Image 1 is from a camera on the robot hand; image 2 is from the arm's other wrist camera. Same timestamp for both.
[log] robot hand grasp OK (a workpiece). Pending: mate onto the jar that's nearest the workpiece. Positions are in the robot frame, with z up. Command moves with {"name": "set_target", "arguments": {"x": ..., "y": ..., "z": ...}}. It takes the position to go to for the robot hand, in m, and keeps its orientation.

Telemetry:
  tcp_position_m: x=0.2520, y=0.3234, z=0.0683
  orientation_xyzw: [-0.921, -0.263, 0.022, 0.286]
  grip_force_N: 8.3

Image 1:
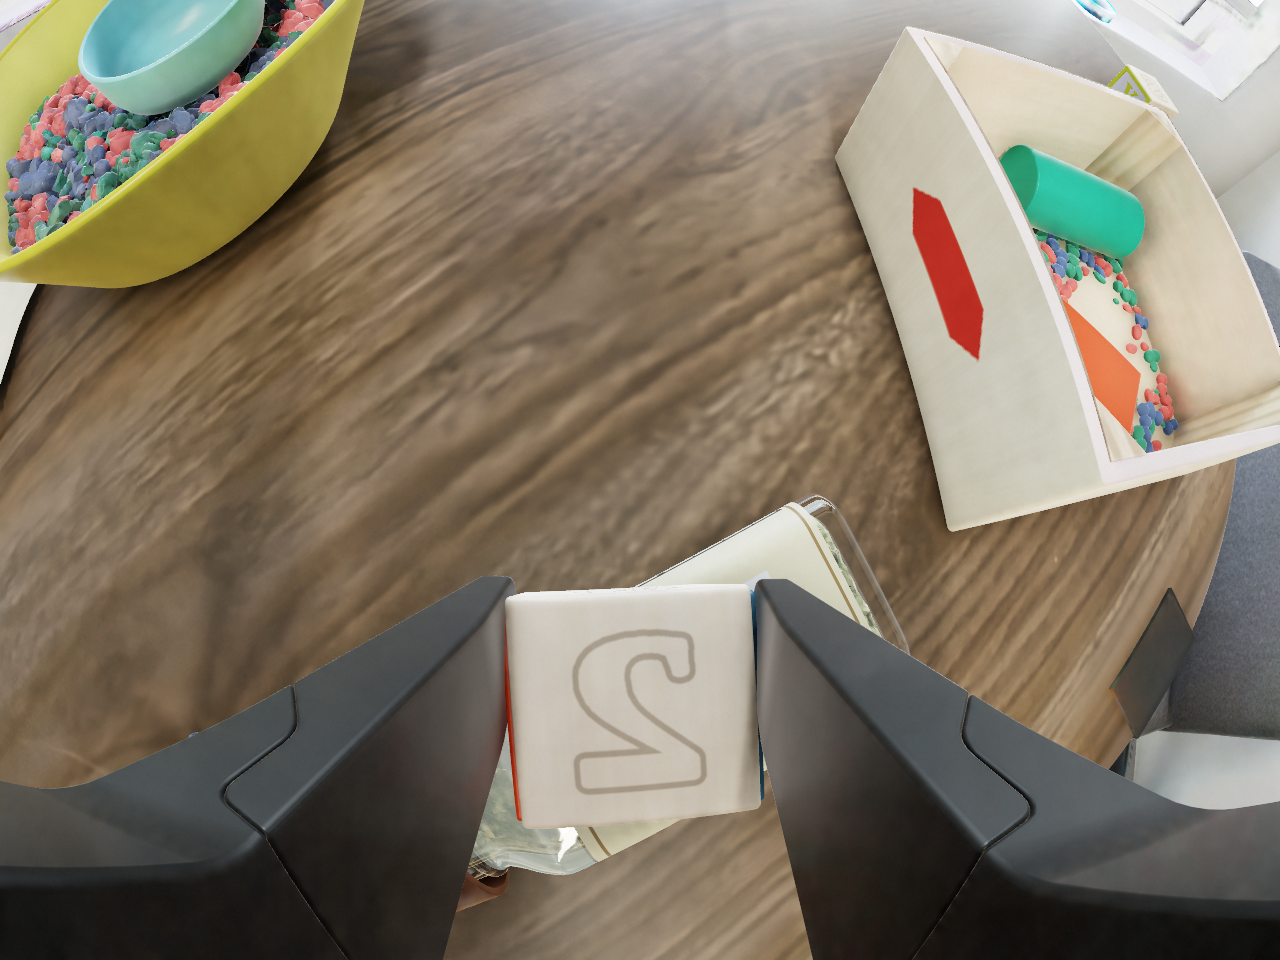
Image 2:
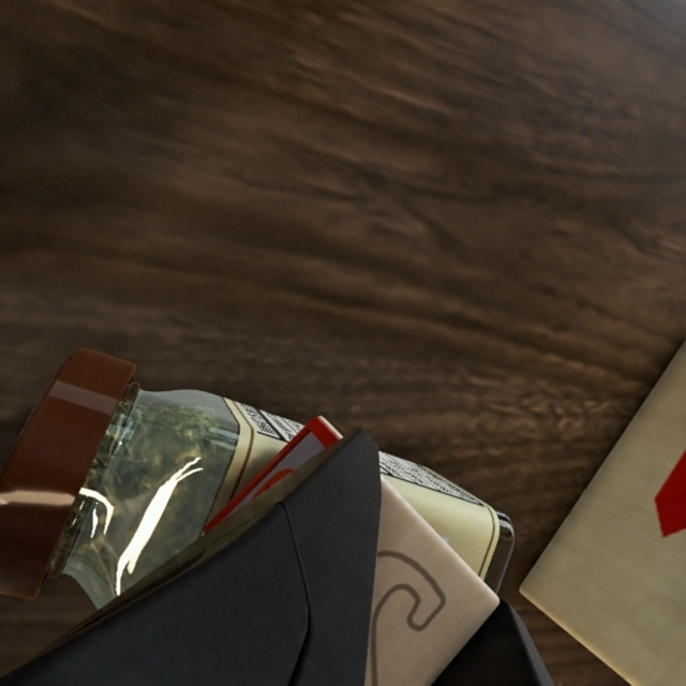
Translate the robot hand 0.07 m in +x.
{"name": "set_target", "arguments": {"x": 0.3220, "y": 0.3234, "z": 0.0683}}
